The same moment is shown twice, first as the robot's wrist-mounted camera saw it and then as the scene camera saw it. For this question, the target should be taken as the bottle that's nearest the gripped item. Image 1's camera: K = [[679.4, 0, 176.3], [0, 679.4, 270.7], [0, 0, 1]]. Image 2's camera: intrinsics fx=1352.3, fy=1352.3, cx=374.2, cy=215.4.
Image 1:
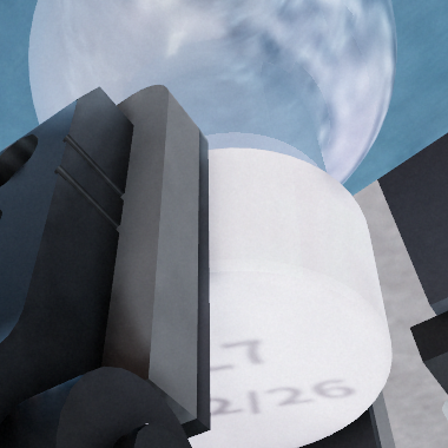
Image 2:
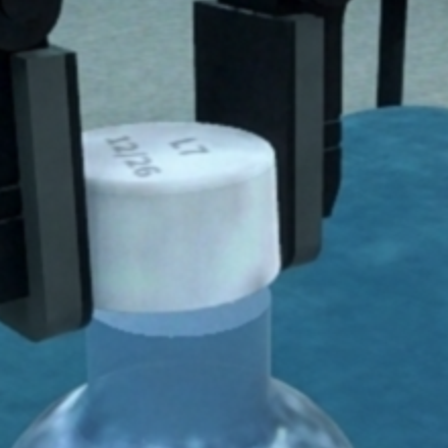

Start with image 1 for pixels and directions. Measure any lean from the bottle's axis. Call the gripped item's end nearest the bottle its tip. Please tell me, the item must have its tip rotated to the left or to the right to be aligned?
To the left.

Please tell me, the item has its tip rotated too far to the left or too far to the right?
Too far to the right.

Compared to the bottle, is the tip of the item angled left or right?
Right.

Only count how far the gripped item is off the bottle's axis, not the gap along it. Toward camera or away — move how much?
1.8 mm toward the camera.

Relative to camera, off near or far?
Far

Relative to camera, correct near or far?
Near
